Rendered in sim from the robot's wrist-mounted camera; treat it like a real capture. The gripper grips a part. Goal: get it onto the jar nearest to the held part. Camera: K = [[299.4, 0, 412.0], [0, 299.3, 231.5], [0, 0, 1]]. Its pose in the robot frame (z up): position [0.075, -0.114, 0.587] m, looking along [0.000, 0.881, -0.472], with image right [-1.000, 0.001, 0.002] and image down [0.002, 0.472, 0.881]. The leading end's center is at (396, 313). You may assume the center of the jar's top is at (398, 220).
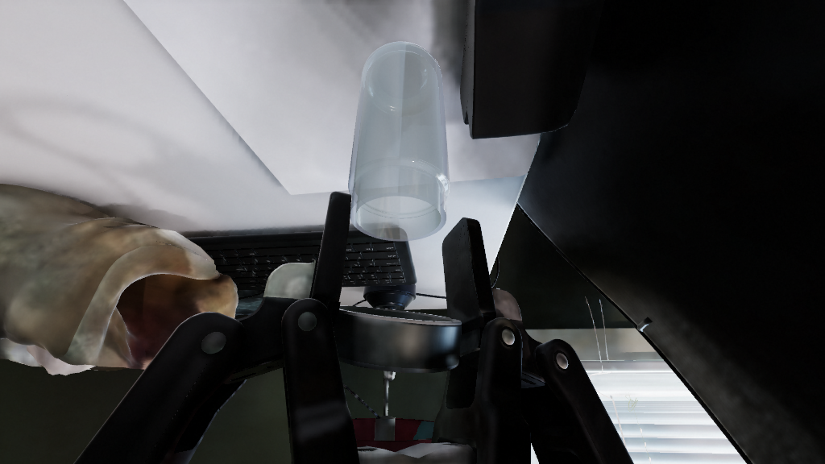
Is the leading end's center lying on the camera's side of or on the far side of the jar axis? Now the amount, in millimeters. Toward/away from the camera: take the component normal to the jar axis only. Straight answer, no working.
camera's side, 0.7 mm
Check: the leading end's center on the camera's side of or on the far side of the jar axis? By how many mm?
camera's side, 0.7 mm
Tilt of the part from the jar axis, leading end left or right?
right
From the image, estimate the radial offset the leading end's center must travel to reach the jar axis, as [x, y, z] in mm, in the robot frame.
[0.0, 0.7, 0.0]
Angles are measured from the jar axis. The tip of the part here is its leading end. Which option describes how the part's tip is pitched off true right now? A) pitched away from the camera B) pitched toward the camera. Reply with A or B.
B
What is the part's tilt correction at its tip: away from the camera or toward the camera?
The tip needs 16° away from the camera.
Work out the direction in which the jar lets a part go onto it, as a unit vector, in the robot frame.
[0.00, 0.00, -1.00]
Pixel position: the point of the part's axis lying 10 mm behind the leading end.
(392, 343)
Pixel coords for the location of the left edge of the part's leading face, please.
(330, 305)
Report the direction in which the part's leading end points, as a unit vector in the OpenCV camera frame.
[0.11, -0.97, 0.21]
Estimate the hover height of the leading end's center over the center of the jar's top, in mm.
36.9 mm
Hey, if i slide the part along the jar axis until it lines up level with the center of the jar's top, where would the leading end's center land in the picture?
(398, 219)
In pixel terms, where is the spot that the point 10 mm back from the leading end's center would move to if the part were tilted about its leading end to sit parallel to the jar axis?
(395, 344)
